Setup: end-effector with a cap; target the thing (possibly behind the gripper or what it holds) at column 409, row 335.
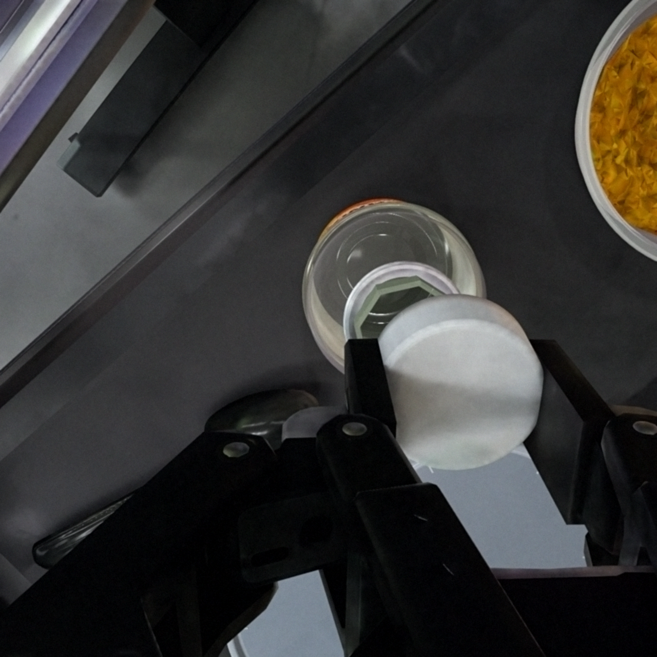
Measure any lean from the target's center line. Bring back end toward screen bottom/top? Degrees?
Toward screen top, 12.4°

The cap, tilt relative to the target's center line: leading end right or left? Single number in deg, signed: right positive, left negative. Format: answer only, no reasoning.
-1.0

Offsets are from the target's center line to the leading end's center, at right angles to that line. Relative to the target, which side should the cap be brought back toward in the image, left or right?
Left

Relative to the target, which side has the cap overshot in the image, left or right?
Right

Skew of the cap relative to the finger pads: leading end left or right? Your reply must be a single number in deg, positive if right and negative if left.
1.5

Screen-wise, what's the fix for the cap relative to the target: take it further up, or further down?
Take it further down on the screen.
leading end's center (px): (450, 368)
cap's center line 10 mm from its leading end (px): (457, 390)
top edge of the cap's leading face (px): (455, 292)
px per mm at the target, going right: 3.8
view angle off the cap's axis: 28.2°
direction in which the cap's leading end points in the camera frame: [-0.01, -0.40, 0.92]

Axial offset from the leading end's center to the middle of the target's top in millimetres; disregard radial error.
Unclear when looking along the axis: probably 32 to 53 mm. A look from the side would settle it.
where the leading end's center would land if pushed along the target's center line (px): (429, 333)
